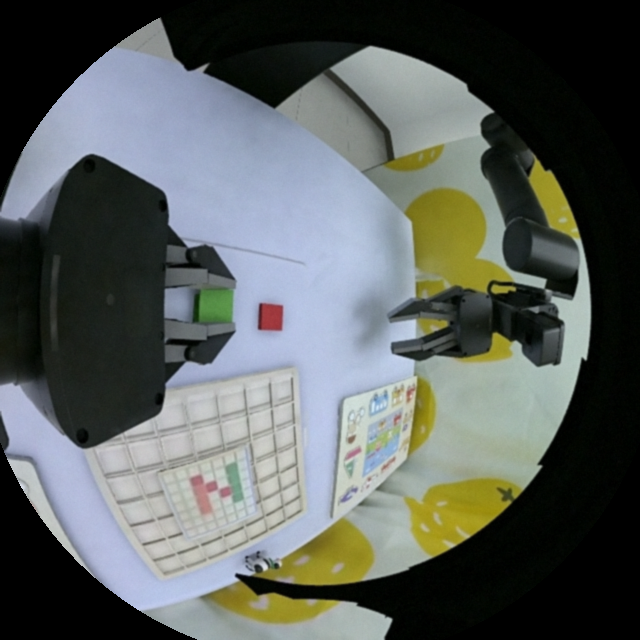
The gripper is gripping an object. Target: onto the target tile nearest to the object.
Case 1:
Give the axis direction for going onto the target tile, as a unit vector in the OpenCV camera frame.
[-0.74, 0.01, 0.68]
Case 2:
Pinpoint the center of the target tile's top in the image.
x=208, y=311
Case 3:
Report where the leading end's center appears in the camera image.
x=215, y=306
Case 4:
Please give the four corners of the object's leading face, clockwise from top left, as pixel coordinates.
x=200, y=288, x=233, y=290, x=231, y=323, x=198, y=323
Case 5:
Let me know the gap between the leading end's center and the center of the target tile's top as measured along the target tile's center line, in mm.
19.2
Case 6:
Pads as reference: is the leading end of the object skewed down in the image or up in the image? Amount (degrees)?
Hard to tell from this view: somewhere between 31° up and 28° down. I'd look again from closer, or from another side.
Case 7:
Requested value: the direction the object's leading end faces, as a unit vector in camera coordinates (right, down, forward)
[-0.54, -0.03, 0.84]
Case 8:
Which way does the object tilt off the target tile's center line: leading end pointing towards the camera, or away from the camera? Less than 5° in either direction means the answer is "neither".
Away
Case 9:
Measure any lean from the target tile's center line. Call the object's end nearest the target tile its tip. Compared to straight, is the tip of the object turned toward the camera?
No
